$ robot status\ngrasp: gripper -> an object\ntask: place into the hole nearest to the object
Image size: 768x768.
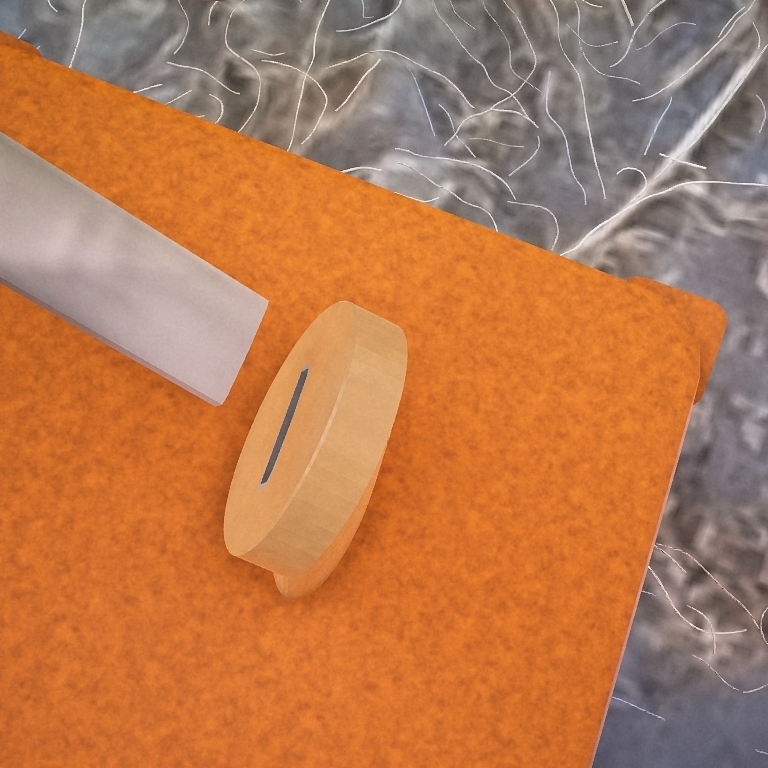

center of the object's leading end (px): (244, 352)
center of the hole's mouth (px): (285, 425)
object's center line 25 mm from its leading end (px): (154, 297)
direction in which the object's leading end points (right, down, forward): [0.77, 0.49, 0.41]
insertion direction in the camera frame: [0.86, 0.41, 0.30]

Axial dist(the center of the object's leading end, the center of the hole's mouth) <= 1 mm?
no
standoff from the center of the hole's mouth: 15.5 mm
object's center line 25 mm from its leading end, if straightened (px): (146, 307)
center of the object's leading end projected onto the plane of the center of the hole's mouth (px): (302, 380)

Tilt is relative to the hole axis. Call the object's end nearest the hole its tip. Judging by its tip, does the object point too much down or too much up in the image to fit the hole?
down

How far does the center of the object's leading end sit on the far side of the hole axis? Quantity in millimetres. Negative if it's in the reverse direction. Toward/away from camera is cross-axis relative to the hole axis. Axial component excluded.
3.5

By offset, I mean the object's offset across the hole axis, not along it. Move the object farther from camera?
No

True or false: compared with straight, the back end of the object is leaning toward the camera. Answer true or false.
true
